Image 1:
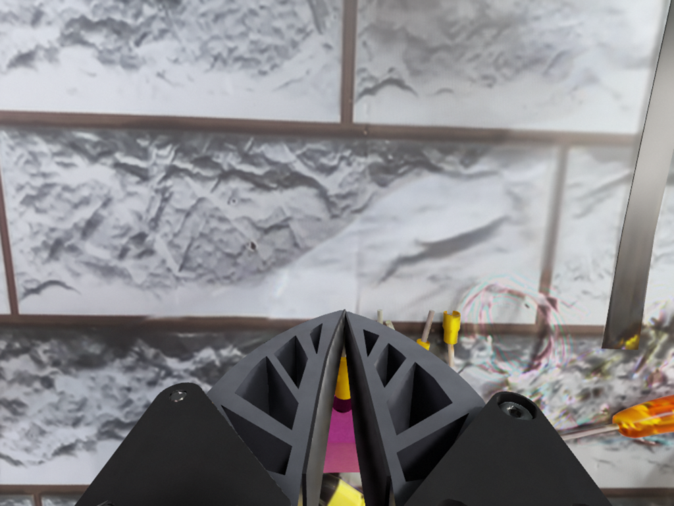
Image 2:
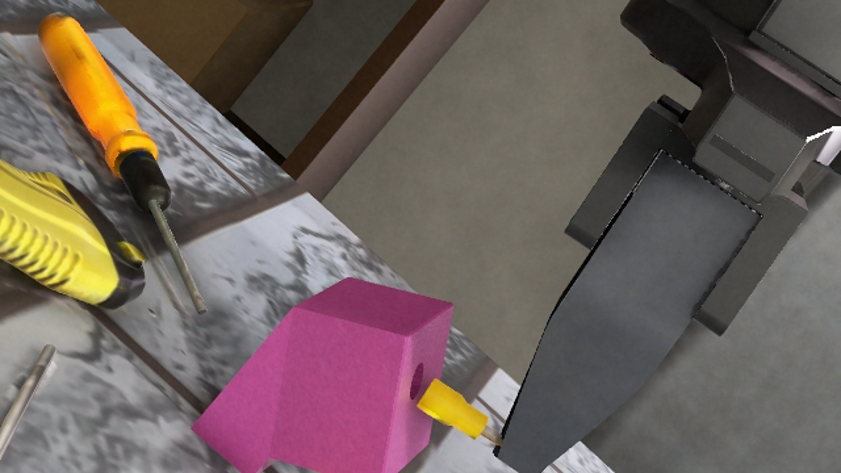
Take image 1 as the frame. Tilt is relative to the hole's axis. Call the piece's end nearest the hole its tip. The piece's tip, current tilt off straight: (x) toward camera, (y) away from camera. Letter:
x
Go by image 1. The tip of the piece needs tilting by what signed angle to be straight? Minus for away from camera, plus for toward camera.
-19.0°
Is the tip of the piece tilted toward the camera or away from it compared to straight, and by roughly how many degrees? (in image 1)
Toward the camera, 19.0°
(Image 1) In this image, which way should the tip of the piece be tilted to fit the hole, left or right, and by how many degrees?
Left, 12.6 degrees
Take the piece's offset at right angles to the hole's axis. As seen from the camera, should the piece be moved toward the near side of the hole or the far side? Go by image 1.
near
